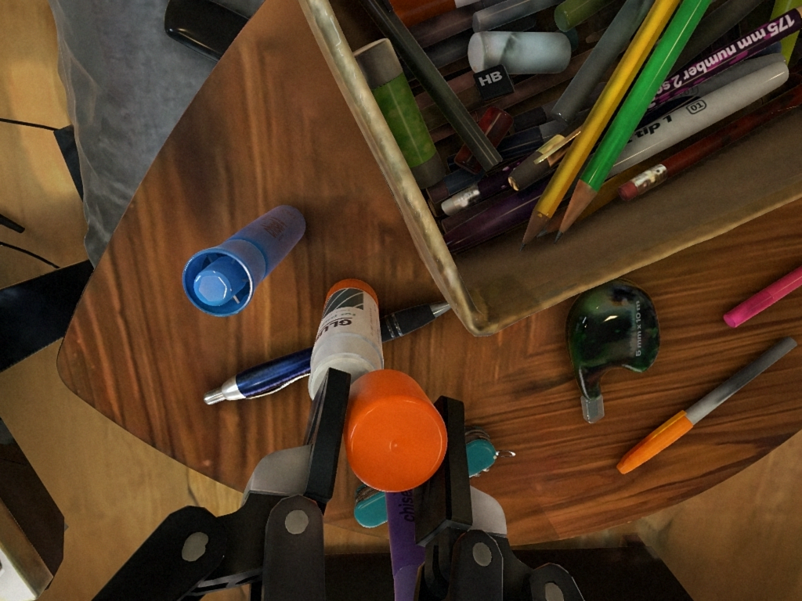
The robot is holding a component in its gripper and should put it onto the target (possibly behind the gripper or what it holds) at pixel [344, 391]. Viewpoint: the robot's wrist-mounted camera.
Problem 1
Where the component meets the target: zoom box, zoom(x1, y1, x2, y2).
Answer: zoom(250, 310, 470, 530)
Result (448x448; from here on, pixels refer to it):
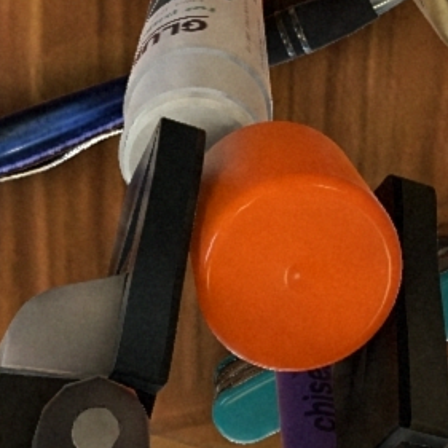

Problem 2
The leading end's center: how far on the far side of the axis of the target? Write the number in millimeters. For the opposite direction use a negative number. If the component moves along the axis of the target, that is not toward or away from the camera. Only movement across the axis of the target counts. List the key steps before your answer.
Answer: Leading end at (273, 206), target at (193, 165)
Gap along the axis ≈ 8.2 mm
Pushed straight on, it lands at (270, 179)
Its miss has a component of 17.4 px to the far side
Scale that way ≈ 5.52 px/mm
Offset = 17.4 / 5.52 = 3.2 mm
=> 3.2

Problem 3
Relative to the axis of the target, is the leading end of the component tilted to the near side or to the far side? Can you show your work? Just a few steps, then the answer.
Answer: Leading end at (273, 206)
20 mm back along its center line: (299, 261)
If it were straight, that would be at (281, 284)
The difference has a component of 20.4 px to the near side
At about 6.44 px/mm, that's 20.4 / 6.44 = 3.2 mm
Its tail end leans asin(3.2 / 20) = 9° that way, so its leading end points to the far side
=> Far side

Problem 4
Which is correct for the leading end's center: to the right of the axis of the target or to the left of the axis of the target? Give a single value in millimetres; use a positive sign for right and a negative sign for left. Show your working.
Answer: Leading end at (273, 206), target at (193, 165)
Gap along the axis ≈ 8.2 mm
Pushed straight on, it lands at (270, 179)
Its miss has a component of 76.6 px right
Scale that way ≈ 6.2 px/mm
Offset = 76.6 / 6.2 = 12.4 mm
=> 12.4

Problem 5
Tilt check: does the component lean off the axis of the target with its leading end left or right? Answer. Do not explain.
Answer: Left

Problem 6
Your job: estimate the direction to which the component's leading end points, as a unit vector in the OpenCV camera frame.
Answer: [-0.21, -0.13, 0.97]
